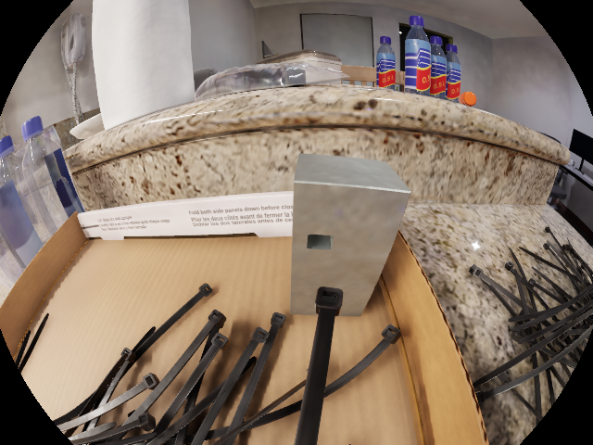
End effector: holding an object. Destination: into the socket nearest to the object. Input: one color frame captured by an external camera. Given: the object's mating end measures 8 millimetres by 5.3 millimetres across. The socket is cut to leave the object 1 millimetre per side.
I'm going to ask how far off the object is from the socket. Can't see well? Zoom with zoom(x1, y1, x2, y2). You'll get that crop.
zoom(170, 185, 430, 445)
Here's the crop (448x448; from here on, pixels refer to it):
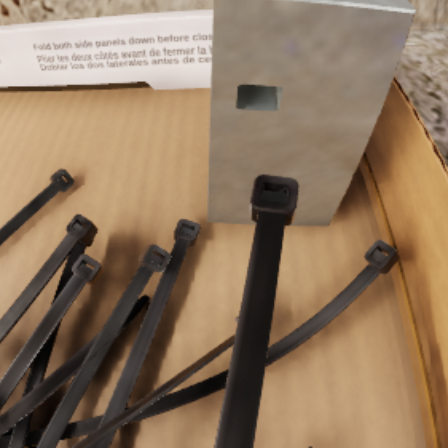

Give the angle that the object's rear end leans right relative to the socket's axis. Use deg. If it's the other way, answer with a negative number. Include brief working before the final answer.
Leading end at [274, 181]
30 mm back along its center line: [279, 357]
If it were straight, that would be at [279, 357]
The difference has a component of 0.4 px right
At about 7.85 px/mm, that's 0.4 / 7.85 = 0.1 mm
Its rear end leans asin(0.1 / 30) = 0° that way
Answer: 0

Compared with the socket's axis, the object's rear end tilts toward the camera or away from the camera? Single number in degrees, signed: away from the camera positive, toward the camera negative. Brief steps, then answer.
If it were straight, the object would be seen about 53° from end-on
It's seen about 53° from end-on
Its rear end leans 53 - 53 = 0°
Answer: 0

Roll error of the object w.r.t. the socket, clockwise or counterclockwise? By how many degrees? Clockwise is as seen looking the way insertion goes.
Counterclockwise, 4 degrees

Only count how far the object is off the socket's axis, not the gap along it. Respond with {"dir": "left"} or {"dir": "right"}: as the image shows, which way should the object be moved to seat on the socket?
{"dir": "left"}

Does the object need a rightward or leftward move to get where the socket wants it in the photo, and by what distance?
Leftward, 2.3 mm

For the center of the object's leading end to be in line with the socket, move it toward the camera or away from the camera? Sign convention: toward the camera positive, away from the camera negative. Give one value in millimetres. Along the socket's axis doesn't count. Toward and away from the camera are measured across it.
-2.0
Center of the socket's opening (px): [259, 98]
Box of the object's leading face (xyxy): [253, 171, 296, 189]
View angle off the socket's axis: 40 degrees
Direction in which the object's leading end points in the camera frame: [0.06, -0.57, 0.82]
